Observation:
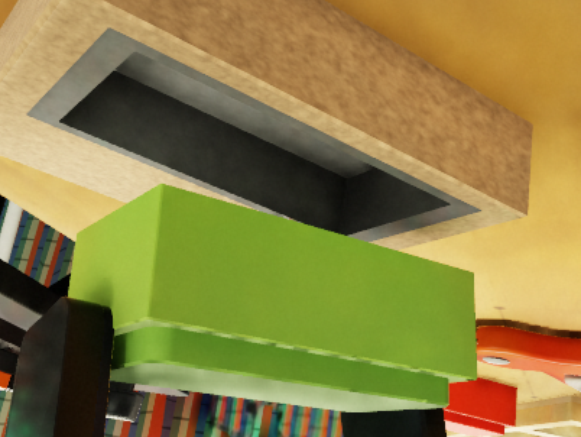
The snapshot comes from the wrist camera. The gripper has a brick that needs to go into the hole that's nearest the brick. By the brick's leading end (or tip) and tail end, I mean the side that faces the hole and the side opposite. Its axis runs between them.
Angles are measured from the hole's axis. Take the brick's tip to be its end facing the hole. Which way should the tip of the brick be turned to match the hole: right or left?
Right
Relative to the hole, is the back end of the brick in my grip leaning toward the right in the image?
Yes
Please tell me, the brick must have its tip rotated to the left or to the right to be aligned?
To the right.
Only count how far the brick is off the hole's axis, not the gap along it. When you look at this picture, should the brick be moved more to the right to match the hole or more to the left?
left
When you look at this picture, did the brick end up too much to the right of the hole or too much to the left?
right
